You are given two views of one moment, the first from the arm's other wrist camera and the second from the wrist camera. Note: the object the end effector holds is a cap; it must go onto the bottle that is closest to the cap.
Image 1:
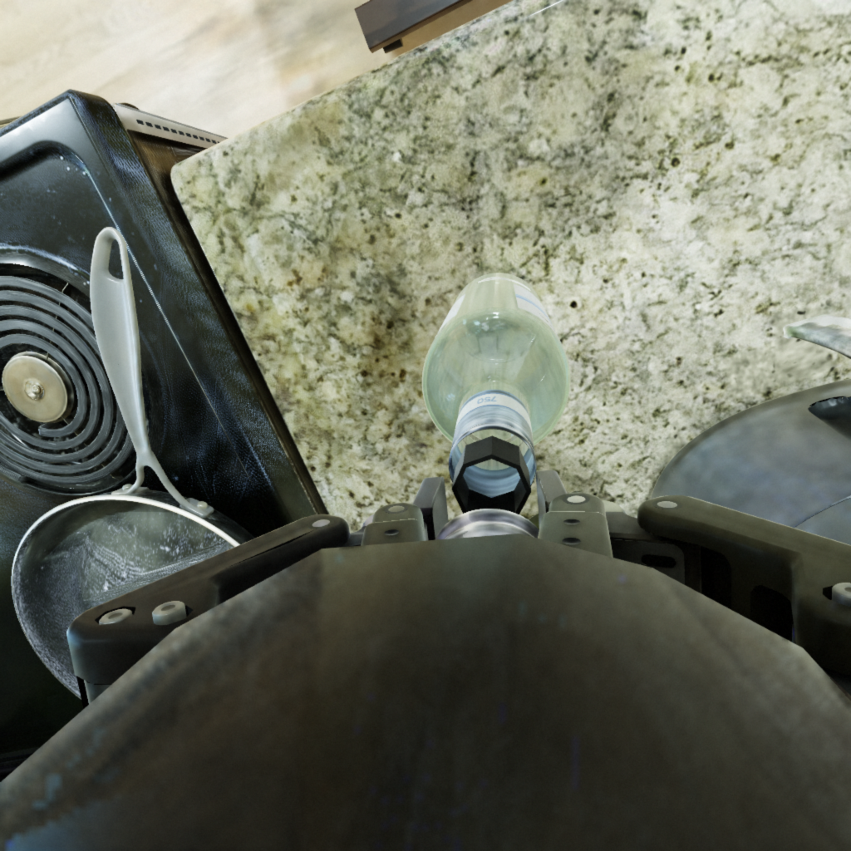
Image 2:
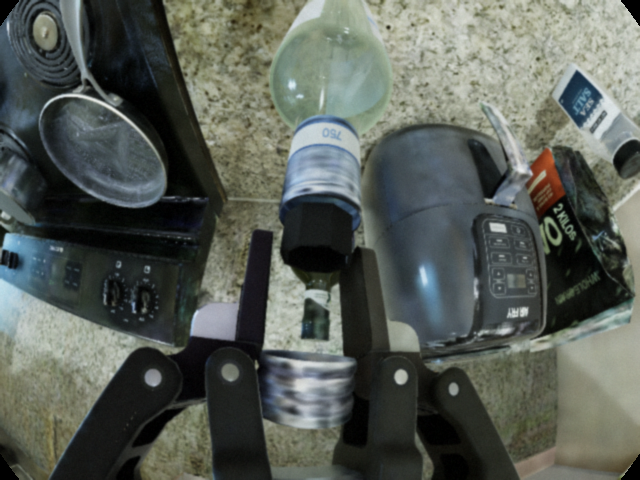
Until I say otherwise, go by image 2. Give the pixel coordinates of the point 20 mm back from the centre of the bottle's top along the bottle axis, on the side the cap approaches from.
(311, 321)
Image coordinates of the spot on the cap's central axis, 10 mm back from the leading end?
(304, 387)
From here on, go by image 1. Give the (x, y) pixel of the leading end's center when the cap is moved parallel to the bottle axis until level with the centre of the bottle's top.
(492, 495)
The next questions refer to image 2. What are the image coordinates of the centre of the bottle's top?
(316, 260)
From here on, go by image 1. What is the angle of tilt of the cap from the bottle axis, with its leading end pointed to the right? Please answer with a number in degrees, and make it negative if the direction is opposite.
-2
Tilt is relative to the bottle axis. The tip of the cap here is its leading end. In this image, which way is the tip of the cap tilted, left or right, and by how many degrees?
Left, 2 degrees
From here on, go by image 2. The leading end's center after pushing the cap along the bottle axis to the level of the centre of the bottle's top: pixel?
(315, 262)
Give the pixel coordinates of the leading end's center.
(307, 355)
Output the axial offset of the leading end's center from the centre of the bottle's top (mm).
30
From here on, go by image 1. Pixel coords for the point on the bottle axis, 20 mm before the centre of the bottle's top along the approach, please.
(490, 524)
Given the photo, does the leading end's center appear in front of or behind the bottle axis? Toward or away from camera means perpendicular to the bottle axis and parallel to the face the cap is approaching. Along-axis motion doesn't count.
behind
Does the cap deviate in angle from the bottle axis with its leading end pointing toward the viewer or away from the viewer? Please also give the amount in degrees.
8° toward
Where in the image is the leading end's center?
(490, 552)
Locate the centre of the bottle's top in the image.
(491, 490)
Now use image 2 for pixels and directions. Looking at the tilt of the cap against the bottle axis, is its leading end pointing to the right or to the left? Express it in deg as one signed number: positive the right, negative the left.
1
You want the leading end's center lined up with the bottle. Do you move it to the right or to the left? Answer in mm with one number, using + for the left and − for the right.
0
